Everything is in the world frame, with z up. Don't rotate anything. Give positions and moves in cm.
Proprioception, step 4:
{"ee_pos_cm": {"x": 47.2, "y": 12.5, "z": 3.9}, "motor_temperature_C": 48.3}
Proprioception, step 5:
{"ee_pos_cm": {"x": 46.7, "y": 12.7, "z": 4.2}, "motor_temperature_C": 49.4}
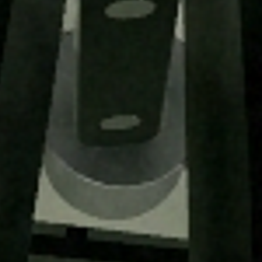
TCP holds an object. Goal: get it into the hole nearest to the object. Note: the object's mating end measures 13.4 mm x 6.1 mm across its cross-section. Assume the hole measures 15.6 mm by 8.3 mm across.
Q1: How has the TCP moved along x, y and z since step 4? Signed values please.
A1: {"x": -0.5, "y": 0.2, "z": 0.3}
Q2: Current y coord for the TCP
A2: 12.7 cm
